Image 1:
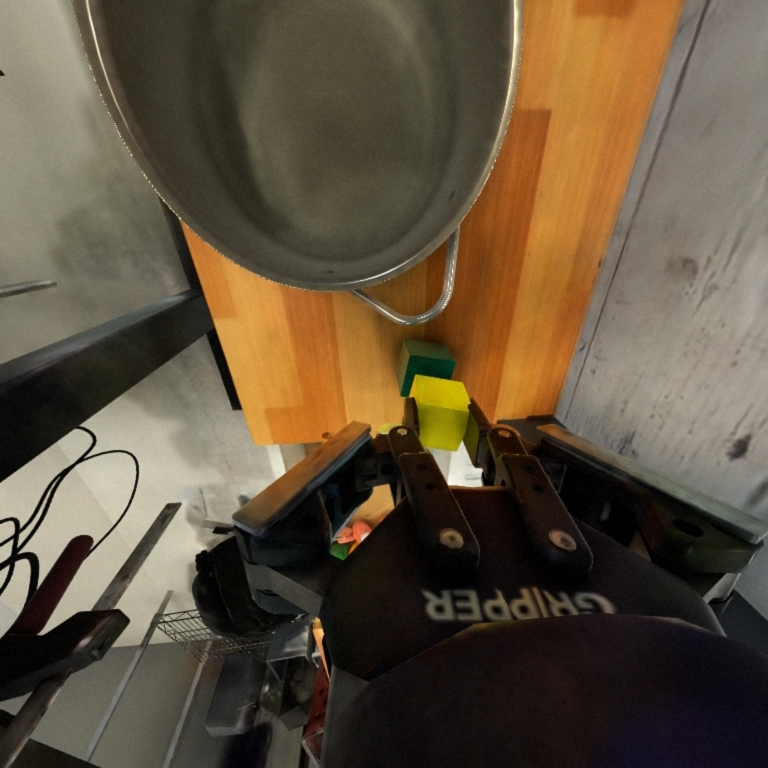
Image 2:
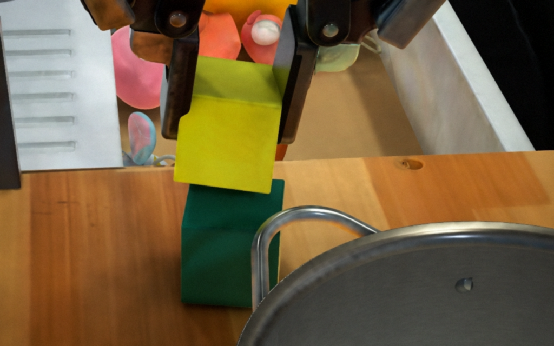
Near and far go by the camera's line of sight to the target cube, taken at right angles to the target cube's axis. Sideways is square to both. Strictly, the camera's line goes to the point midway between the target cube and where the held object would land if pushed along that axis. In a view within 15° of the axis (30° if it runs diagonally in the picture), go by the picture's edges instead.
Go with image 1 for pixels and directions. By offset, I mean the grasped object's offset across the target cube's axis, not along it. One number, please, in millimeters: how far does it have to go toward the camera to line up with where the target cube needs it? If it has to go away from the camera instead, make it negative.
+8.5 mm

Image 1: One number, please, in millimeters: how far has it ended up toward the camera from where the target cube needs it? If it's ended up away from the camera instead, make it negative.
-8.5 mm

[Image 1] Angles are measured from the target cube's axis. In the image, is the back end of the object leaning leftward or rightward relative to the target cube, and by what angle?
Leftward, 6°

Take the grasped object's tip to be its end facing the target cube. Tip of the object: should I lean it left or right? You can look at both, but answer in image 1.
Left.

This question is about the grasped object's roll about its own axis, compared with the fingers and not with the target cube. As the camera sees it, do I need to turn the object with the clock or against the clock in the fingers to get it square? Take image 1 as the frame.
against

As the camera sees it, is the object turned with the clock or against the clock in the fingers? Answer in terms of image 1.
with
